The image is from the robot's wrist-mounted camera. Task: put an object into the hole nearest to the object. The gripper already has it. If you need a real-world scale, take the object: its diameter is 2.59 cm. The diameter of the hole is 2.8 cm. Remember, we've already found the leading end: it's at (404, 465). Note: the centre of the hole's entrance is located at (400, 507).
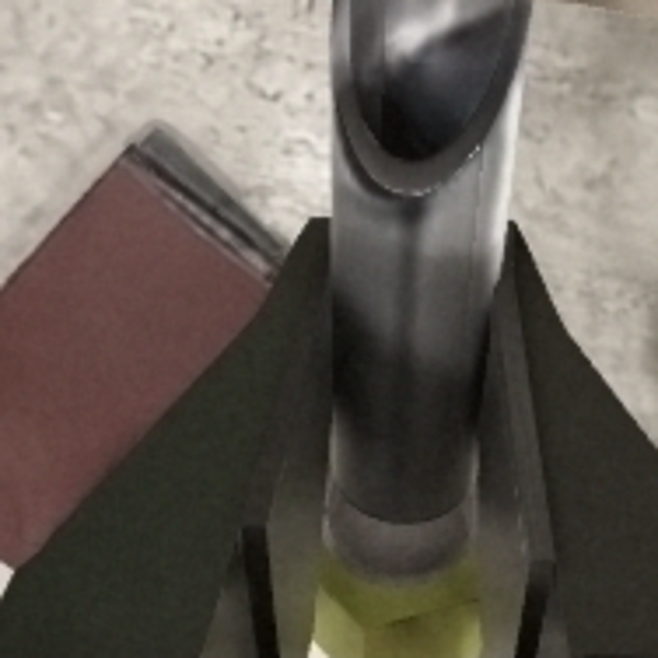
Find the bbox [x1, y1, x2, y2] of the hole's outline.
[326, 442, 472, 579]

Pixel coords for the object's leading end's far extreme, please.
(408, 412)

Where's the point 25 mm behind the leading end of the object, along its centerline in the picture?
(410, 361)

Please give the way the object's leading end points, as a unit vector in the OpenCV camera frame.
[-0.07, 0.83, 0.55]

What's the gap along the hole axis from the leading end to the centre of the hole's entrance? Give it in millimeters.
16.0 mm

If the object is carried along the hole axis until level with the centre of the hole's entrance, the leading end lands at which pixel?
(401, 507)

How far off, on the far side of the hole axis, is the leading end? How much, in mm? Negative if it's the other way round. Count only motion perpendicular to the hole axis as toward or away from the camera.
-0.1

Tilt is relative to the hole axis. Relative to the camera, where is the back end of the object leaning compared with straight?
Away from the camera

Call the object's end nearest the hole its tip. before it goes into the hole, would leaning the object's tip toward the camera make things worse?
yes
